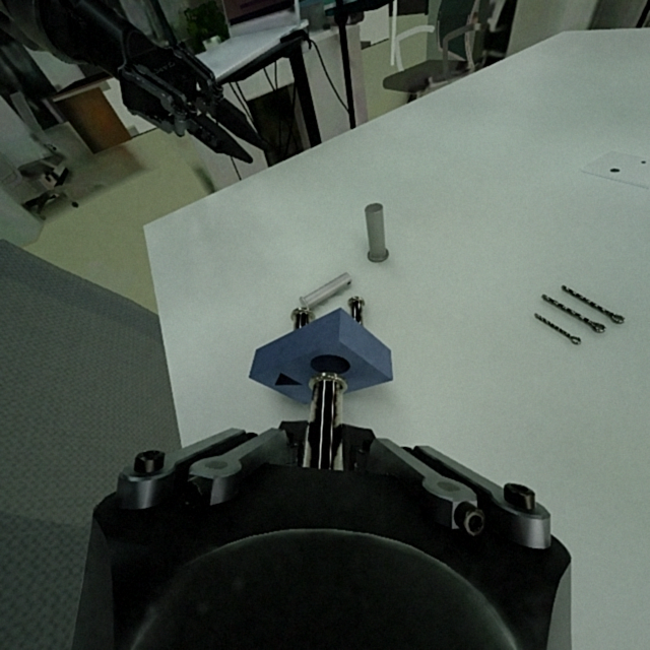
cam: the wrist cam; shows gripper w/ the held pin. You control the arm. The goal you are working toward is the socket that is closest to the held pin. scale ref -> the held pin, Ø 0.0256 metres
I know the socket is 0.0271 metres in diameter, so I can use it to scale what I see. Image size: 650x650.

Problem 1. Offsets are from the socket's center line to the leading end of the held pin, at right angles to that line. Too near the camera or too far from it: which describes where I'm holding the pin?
Too far from it.
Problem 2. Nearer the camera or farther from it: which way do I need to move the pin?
Nearer the camera.
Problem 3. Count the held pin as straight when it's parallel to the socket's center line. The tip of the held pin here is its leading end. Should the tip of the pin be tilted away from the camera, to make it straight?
No
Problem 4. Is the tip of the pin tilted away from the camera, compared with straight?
Yes
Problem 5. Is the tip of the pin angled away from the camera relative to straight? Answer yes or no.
yes
